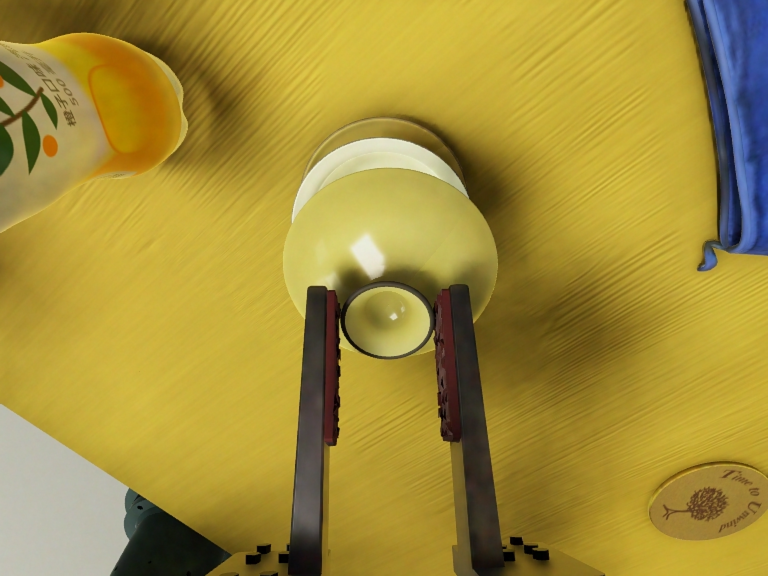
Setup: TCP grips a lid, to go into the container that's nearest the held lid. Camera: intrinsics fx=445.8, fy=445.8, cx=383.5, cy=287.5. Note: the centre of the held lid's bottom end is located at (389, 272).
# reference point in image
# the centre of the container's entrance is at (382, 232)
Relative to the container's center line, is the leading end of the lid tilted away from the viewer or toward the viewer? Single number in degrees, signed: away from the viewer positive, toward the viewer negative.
-3

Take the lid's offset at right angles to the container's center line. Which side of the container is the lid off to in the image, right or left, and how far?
Right, 5 mm

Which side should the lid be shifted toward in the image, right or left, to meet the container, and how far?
Left, 5 mm

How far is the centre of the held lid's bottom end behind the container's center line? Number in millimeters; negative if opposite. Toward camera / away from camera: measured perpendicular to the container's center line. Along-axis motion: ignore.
-10

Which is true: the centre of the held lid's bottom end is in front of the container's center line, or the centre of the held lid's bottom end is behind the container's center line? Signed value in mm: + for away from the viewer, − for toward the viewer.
-10

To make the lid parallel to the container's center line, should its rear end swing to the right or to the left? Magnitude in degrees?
1° left

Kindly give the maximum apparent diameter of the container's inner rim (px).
176

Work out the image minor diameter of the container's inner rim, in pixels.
166

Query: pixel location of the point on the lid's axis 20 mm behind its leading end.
(388, 303)

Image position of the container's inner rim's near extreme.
(390, 141)

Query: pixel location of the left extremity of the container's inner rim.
(294, 223)

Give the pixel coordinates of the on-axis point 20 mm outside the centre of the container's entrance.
(380, 247)

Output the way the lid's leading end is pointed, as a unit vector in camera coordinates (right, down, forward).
[0.03, -0.51, 0.86]

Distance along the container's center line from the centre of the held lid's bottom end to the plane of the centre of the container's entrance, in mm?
65 mm

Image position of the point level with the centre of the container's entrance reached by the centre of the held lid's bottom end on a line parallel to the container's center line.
(393, 214)

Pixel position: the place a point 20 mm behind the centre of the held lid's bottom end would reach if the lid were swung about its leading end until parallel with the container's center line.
(387, 299)

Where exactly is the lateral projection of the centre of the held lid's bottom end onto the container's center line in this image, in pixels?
(374, 295)
